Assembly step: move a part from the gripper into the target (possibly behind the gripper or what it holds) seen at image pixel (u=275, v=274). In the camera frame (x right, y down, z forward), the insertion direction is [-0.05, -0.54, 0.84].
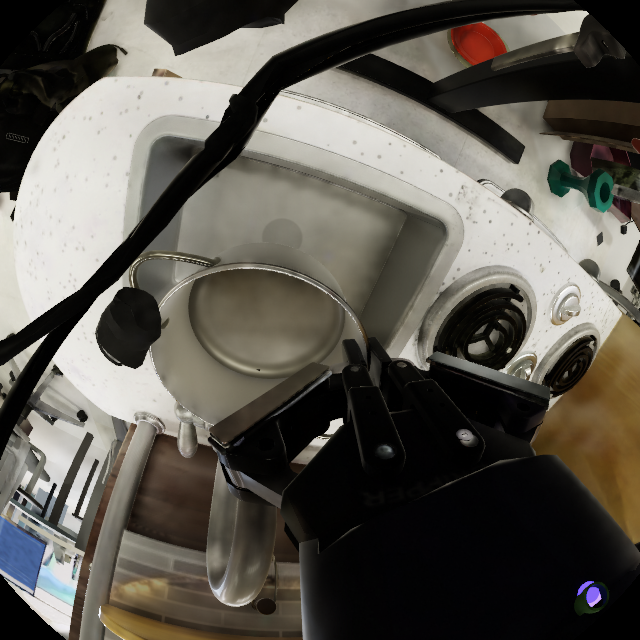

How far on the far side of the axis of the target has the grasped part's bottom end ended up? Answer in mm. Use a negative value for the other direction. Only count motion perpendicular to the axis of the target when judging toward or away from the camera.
28
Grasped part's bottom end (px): (265, 315)
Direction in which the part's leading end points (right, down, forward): [-0.06, -0.54, 0.84]
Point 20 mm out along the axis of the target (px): (272, 286)
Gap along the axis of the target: 14 mm
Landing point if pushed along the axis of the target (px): (267, 306)
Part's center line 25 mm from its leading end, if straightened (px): (261, 335)
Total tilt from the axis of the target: 1°
